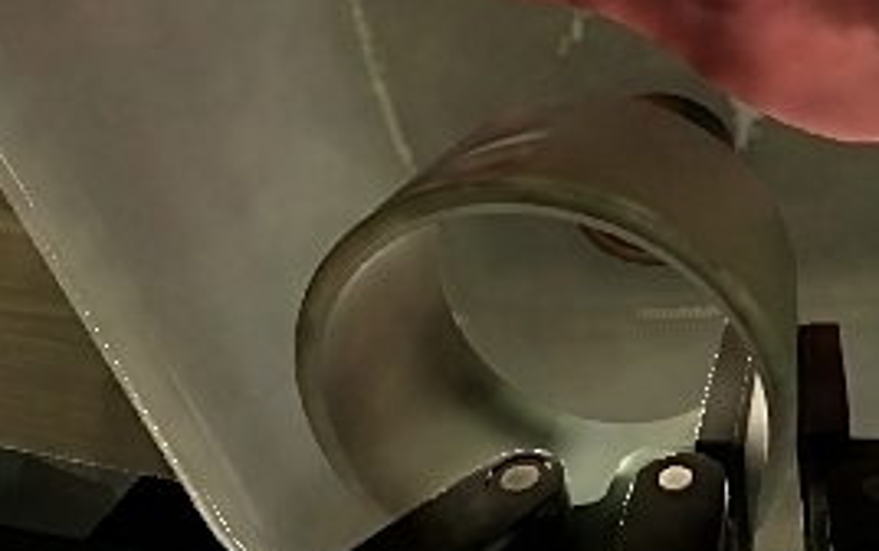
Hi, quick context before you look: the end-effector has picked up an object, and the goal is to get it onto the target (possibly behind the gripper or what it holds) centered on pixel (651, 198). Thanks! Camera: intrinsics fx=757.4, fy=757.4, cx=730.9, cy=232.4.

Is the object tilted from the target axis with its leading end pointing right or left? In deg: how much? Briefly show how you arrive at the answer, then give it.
Leading end at (605, 285)
30 mm back along its center line: (568, 367)
If it were straight, that would be at (579, 373)
The difference has a component of 11.9 px left
At about 5.48 px/mm, that's 11.9 / 5.48 = 2.2 mm
Its tail end leans asin(2.2 / 30) = 4° that way, so its leading end points right
Final answer: Right, 4°
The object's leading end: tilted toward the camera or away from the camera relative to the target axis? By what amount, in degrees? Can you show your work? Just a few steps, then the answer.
If it were straight, the object would be seen about 34° from end-on
It's seen about 33° from end-on
Its tail end leans 34 - 33 = 1° toward the camera, so its leading end points away from the camera
Final answer: Away, 1°
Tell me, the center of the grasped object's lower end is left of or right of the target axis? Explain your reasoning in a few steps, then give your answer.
Leading end at (605, 285), target at (651, 198)
Gap along the axis ≈ 46.6 mm
Pushed straight on, it lands at (632, 193)
Its miss has a component of 19.0 px left
Scale that way ≈ 3.68 px/mm
Offset = 19.0 / 3.68 = 5.2 mm
Final answer: Left
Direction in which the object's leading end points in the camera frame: [0.08, -0.44, 0.90]
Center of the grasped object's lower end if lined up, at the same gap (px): (628, 291)
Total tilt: 4°
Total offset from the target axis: 5.2 mm
